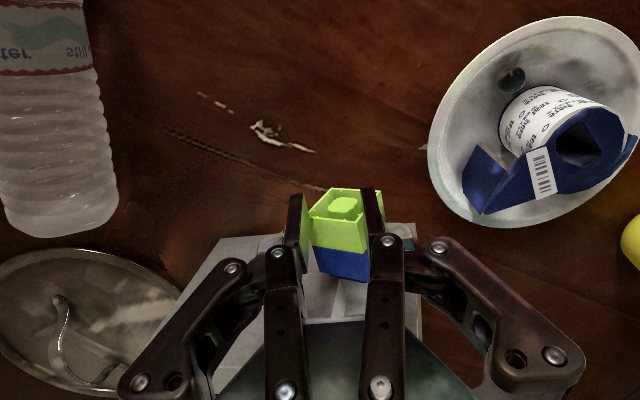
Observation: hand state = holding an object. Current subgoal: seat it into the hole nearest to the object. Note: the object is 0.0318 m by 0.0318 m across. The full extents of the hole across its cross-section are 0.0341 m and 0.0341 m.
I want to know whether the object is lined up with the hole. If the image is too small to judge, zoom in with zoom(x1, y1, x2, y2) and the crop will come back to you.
zoom(260, 210, 440, 390)
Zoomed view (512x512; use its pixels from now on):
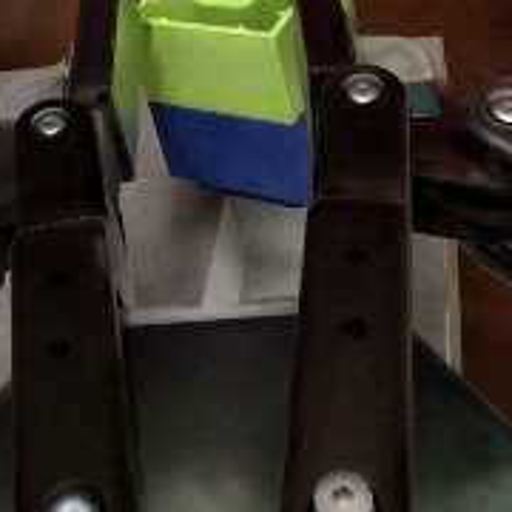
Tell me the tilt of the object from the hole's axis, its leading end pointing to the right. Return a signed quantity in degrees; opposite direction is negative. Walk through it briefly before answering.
Leading end at (275, 157)
30 mm back along its center line: (247, 37)
If it were straight, that would be at (245, 39)
The difference has a component of 1.9 px to the right
At about 5.16 px/mm, that's 1.9 / 5.16 = 0.4 mm
Its tail end leans asin(0.4 / 30) = 1° that way, so its leading end points to the left
So: -1
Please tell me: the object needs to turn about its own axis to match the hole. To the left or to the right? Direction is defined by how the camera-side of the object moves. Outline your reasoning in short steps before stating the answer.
Across its leading end, its midline runs from (219, 146) to (334, 168)
Matched to the hole, that would run from (213, 159) to (339, 154)
So it's rolled about 18° to the left
So: right
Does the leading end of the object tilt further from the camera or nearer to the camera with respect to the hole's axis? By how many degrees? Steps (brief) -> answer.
If it were straight, the object would be seen about 50° from end-on
It's seen about 51° from end-on
Its tail end leans 51 - 50 = 1° further from the camera, so its leading end points nearer to the camera
So: 1° nearer
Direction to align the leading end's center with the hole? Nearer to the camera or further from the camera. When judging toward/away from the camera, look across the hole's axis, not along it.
nearer
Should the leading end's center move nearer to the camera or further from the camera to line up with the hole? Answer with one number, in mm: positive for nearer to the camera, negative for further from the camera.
19.2
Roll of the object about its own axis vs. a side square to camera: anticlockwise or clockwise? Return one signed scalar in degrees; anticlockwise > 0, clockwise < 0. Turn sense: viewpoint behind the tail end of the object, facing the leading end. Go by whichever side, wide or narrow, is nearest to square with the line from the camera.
-34
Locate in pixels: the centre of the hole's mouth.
(296, 253)
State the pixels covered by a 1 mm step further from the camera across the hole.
3.8
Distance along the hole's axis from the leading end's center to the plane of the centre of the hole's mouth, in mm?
8.6 mm
